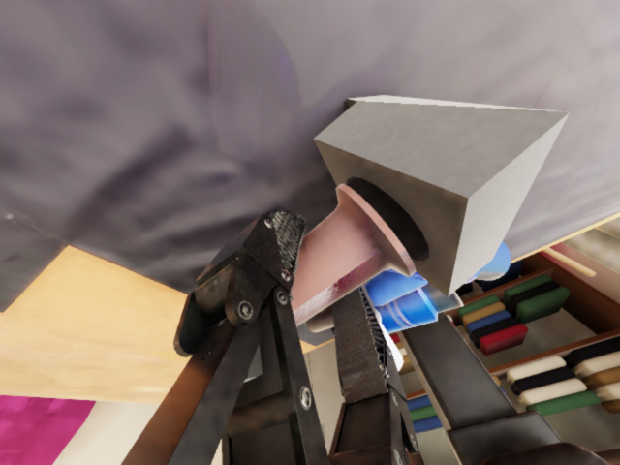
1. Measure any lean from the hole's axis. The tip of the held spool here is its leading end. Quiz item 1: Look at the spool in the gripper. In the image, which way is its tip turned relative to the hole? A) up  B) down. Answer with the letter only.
B
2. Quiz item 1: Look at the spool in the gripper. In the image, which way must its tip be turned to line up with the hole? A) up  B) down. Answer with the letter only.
A
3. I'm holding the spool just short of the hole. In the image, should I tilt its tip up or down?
Up
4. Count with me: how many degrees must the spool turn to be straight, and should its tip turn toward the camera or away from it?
6 degrees, away from the camera.
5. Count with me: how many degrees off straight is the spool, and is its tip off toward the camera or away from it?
6 degrees, toward the camera.
